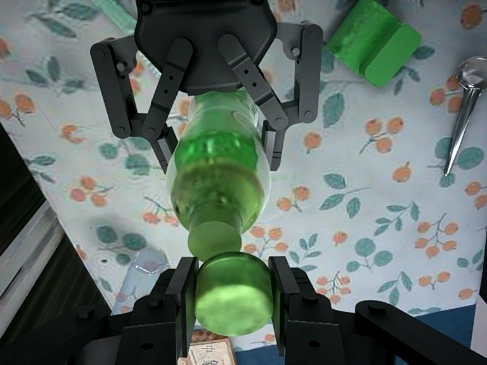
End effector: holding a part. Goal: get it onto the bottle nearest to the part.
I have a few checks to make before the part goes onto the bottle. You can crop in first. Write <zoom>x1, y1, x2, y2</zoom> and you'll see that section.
<zoom>160, 190, 330, 360</zoom>
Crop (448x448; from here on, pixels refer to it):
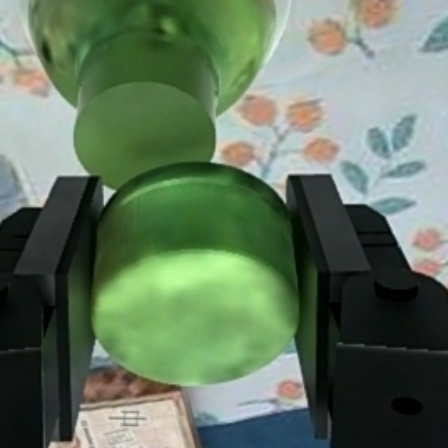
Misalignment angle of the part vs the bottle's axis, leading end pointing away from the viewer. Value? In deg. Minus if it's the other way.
-3
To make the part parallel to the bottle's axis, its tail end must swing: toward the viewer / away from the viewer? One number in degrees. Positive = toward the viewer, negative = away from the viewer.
3
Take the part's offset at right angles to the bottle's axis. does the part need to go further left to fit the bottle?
yes
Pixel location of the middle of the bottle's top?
(144, 141)
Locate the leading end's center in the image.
(195, 233)
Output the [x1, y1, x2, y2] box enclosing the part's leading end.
[97, 160, 292, 299]
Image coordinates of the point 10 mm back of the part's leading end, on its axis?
(195, 284)
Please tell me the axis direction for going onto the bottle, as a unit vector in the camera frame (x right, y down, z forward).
[-0.02, -0.48, 0.88]
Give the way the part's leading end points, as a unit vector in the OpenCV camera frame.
[-0.02, -0.52, 0.85]
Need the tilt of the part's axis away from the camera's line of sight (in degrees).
46°
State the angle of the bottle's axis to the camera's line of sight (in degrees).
38°
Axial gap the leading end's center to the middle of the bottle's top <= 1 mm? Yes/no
No
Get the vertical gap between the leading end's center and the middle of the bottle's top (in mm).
22.8 mm
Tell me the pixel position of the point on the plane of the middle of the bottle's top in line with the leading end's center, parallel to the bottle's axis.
(195, 141)
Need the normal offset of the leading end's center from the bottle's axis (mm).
8.9 mm
